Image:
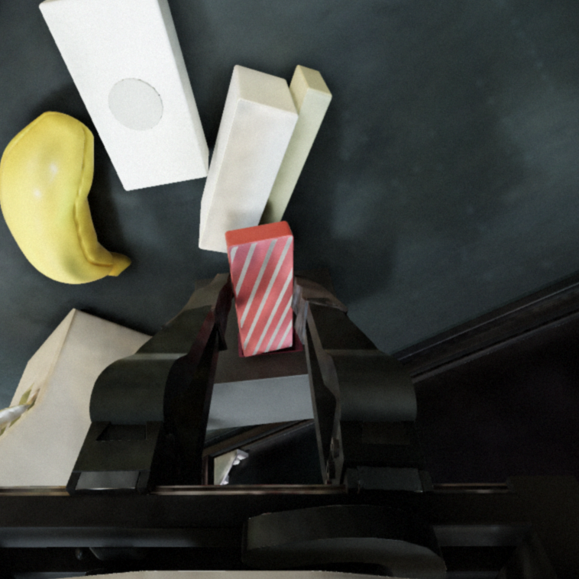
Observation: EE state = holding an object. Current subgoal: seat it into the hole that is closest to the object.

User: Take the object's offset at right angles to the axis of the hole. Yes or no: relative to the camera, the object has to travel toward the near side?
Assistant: No
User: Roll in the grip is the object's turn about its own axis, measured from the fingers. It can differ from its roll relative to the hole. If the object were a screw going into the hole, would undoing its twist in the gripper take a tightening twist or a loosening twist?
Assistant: It would take a tightening twist of 13 degrees.
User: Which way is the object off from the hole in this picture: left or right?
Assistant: left
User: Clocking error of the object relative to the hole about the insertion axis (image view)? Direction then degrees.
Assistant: CCW 8 deg
